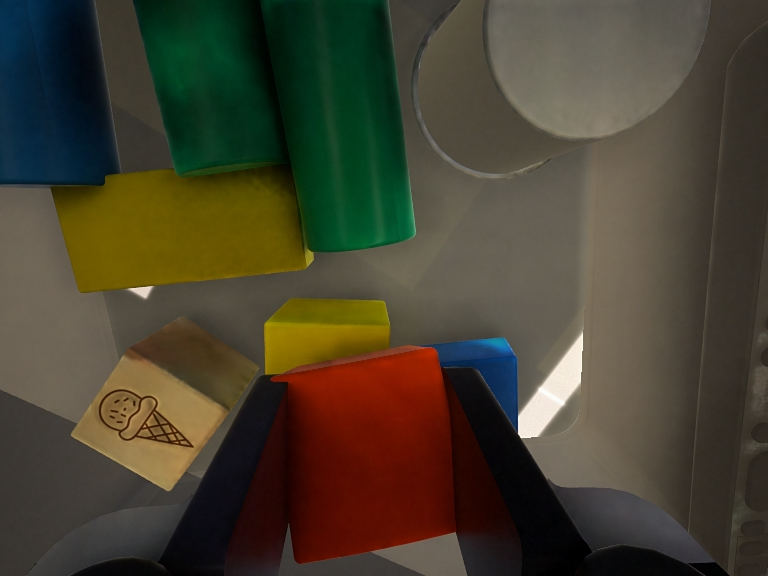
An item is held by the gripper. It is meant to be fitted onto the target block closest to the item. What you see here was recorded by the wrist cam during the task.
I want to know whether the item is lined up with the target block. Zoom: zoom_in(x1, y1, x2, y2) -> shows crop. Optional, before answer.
zoom_in(180, 236, 520, 576)
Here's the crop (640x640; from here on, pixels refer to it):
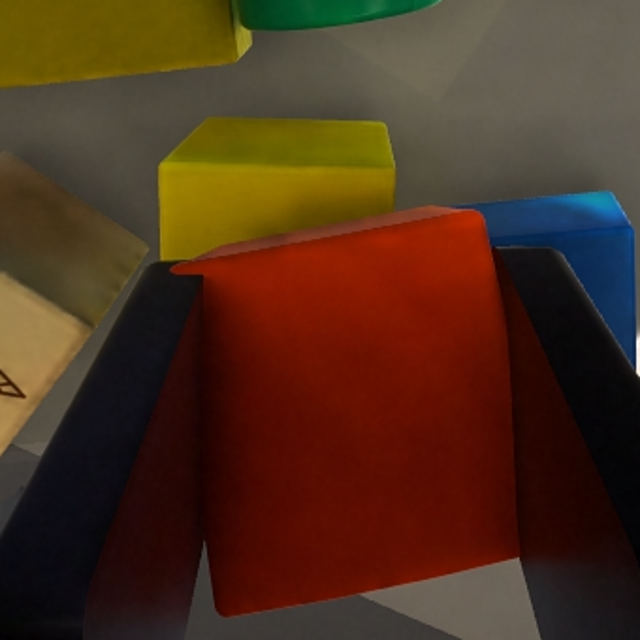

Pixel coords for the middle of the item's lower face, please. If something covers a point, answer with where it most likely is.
(348, 345)

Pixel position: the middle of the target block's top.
(275, 274)

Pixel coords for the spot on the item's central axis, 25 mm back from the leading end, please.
(344, 395)

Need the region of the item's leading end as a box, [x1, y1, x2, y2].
[214, 203, 485, 497]

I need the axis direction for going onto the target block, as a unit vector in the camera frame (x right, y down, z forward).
[-0.04, -0.21, 0.98]

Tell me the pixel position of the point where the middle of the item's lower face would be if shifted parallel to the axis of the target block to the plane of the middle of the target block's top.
(348, 315)

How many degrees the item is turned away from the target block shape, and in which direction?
12° counterclockwise

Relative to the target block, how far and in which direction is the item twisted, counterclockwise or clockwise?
It's twisted 12° counterclockwise.

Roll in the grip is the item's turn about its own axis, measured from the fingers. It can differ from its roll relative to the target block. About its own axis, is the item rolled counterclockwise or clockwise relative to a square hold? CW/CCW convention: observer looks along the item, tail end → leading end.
Counterclockwise

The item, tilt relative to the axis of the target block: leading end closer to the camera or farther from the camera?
Farther

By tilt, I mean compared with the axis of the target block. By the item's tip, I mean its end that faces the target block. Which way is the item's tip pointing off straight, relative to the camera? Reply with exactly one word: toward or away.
away

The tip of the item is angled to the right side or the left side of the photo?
It is angled to the right side.

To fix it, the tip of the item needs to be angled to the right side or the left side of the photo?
It needs to be angled to the left side.

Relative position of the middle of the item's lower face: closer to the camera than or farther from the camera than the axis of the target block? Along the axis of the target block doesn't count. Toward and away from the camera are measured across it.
Farther
